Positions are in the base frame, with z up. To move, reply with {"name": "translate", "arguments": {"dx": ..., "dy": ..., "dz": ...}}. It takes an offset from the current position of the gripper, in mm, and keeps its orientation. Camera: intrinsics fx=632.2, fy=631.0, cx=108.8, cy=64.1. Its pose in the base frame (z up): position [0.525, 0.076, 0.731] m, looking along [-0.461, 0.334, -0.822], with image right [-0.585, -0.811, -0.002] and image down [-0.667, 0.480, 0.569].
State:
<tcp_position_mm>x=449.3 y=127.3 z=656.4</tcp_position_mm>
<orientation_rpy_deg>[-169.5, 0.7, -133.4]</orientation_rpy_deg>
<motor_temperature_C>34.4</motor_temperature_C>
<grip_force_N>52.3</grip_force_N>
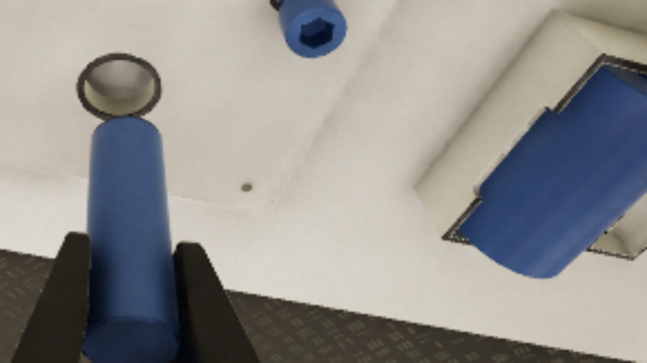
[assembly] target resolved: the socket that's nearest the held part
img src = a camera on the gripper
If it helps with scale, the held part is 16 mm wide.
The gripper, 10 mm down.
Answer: {"name": "translate", "arguments": {"dx": 0.0, "dy": 0.0, "dz": -10.0}}

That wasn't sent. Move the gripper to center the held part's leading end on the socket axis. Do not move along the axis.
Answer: {"name": "translate", "arguments": {"dx": -2.3, "dy": 3.2, "dz": 0.0}}

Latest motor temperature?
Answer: 34.4 C
